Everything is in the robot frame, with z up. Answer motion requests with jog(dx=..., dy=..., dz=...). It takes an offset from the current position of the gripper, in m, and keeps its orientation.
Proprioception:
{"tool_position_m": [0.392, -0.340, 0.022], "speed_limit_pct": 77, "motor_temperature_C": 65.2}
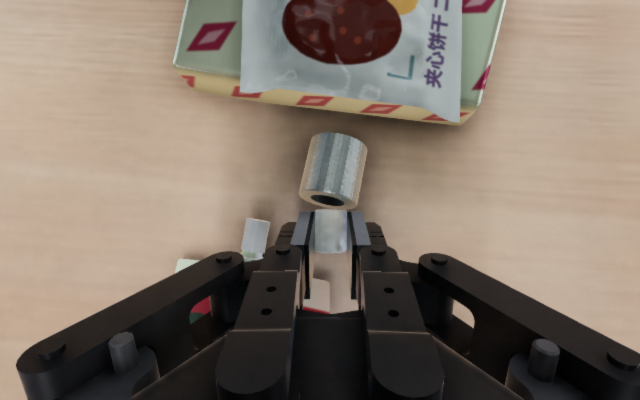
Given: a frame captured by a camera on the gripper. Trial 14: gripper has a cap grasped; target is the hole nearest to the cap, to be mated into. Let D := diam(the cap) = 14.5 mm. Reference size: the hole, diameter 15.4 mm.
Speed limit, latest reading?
77%
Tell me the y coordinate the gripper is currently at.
-0.340
